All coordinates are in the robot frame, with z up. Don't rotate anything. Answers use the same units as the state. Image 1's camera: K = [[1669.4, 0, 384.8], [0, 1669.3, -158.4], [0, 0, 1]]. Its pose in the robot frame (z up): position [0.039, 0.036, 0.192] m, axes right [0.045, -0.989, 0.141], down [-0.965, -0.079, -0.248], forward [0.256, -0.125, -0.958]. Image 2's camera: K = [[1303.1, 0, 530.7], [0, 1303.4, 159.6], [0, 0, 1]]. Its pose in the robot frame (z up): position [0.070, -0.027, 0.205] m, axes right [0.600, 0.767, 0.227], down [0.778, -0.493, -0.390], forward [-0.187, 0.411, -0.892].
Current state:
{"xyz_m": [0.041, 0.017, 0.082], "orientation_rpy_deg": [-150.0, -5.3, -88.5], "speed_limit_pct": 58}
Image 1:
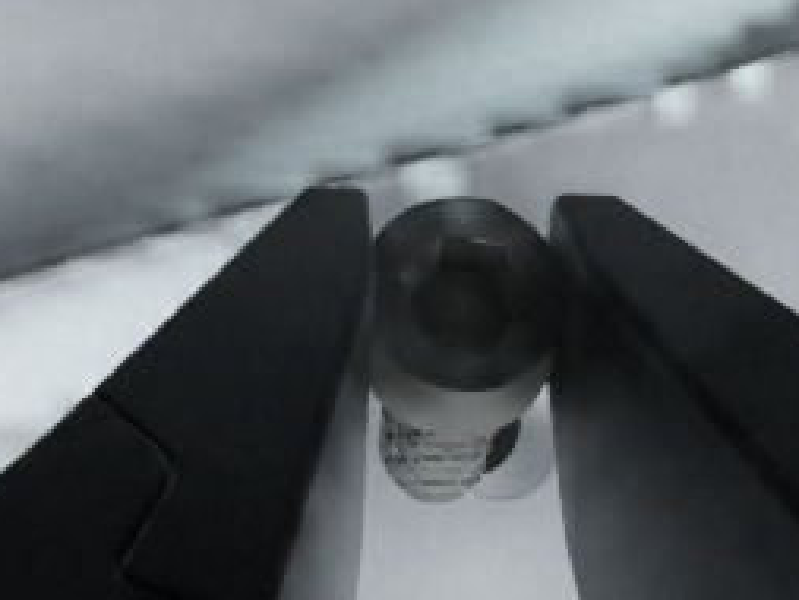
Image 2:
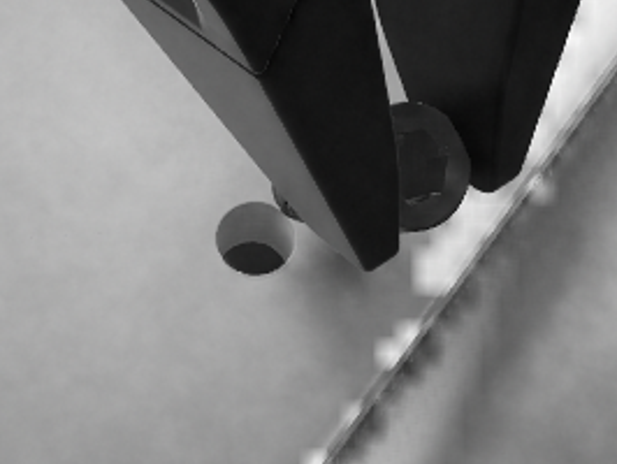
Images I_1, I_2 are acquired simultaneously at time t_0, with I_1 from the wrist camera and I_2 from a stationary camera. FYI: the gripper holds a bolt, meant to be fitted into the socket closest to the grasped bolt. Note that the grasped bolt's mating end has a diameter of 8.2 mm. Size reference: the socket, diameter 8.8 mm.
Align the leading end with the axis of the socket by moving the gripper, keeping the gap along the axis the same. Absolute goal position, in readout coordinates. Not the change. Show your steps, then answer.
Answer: Now at [0.041, 0.017, 0.082]
Move by [0.000, -0.007, 0.000]
x: 0.041 + 0.000 = 0.041
y: 0.017 - 0.007 = 0.010
z: 0.082 + 0.000 = 0.082
Answer: [0.041, 0.010, 0.082]
